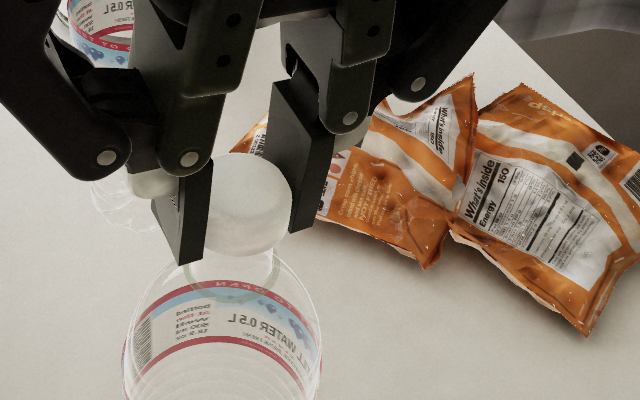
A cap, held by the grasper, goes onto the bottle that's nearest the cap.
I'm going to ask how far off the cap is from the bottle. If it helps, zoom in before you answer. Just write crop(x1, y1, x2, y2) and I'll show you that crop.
crop(140, 140, 310, 310)
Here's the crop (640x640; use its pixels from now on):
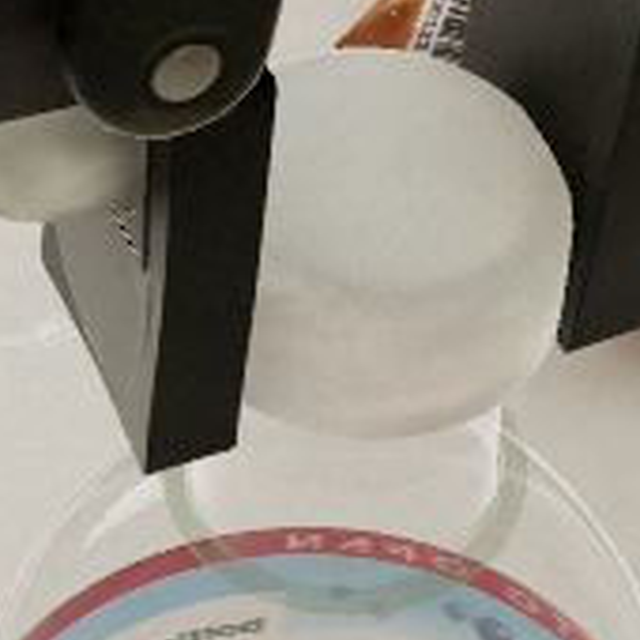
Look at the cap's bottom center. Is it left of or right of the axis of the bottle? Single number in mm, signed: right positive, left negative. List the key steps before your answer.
Bottom at (364, 287), bottle at (351, 373)
Gap along the axis ≈ 7.7 mm
Pushed straight on, it lands at (358, 357)
Its miss has a component of 6.0 px right
Scale that way ≈ 13.69 px/mm
Offset = 6.0 / 13.69 = 0.4 mm
Answer: +0.4
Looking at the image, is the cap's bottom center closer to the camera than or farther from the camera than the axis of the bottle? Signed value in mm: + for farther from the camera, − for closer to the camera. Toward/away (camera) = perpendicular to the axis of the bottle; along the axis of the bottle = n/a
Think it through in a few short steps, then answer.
Bottom at (364, 287), bottle at (351, 373)
Gap along the axis ≈ 7.7 mm
Pushed straight on, it lands at (358, 357)
Its miss has a component of 16.4 px farther from the camera
Scale that way ≈ 10.21 px/mm
Offset = 16.4 / 10.21 = 1.6 mm
Answer: +1.6
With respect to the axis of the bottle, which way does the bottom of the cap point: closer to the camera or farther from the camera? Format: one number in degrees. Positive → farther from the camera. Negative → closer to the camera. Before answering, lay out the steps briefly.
Bottom at (364, 287)
10 mm back along its center line: (375, 194)
If it were straight, that would be at (371, 189)
The difference has a component of 4.5 px closer to the camera
At about 10.22 px/mm, that's 4.5 / 10.22 = 0.4 mm
Its upper end leans asin(0.4 / 10) = 2° that way, so its bottom points farther from the camera
Answer: +2
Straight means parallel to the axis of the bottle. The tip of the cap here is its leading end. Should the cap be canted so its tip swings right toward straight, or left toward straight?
Right
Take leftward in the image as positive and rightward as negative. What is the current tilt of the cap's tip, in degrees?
2°
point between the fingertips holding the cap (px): (354, 304)
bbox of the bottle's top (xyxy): [196, 262, 504, 493]
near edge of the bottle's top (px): (342, 493)
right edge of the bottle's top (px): (505, 384)
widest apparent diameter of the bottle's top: 308 px
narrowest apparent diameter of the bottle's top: 230 px
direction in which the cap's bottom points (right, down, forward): [-0.15, 0.66, 0.74]
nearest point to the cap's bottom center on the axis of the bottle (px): (356, 303)
